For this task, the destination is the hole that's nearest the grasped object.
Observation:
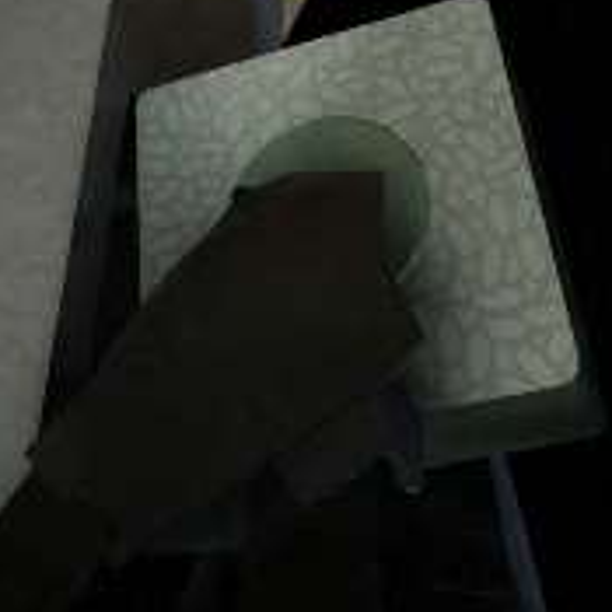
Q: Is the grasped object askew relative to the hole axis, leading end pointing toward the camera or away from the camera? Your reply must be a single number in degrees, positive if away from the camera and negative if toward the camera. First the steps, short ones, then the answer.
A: If it were straight, the grasped object would be seen about 66° from end-on
It's seen about 67° from end-on
Its tail end leans 67 - 66 = 1° away from the camera, so its leading end points toward the camera
So: -1

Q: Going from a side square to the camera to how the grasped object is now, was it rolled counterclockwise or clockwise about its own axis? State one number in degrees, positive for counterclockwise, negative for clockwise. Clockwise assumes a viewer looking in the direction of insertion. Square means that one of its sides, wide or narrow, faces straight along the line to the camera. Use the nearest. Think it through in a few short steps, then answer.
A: Across its leading end, its midline runs from (178, 136) to (196, 486)
Square to the camera, that would run from (149, 119) to (226, 482)
So it's rolled about 23° clockwise
So: -23

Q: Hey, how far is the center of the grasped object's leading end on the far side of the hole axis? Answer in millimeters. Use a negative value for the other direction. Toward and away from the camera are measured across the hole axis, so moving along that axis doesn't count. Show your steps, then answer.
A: Leading end at (186, 295), hole at (157, 302)
Gap along the axis ≈ 3.6 mm
Pushed straight in, it lands at (154, 299)
Its miss has a component of 2.4 px toward the camera
Scale that way ≈ 4.21 px/mm
Offset = 2.4 / 4.21 = 0.6 mm
So: -0.6

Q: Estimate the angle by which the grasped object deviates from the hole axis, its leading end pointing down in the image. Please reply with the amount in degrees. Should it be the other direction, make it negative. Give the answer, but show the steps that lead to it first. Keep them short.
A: Leading end at (186, 295)
30 mm back along its center line: (472, 226)
If it were straight, that would be at (478, 254)
The difference has a component of 28.4 px up in the image
At about 10.73 px/mm, that's 28.4 / 10.73 = 2.6 mm
Its tail end leans asin(2.6 / 30) = 5° that way, so its leading end points down in the image
So: 5

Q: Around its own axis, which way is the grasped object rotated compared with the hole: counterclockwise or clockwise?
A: counterclockwise

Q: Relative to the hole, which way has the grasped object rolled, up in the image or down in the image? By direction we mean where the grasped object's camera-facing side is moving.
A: down

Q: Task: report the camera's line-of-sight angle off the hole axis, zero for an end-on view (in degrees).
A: 65°

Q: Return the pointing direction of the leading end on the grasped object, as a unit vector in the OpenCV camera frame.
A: [-0.93, 0.27, 0.24]

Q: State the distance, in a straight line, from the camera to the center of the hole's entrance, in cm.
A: 10.9 cm

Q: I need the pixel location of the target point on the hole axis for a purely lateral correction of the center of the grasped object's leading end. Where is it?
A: (189, 297)
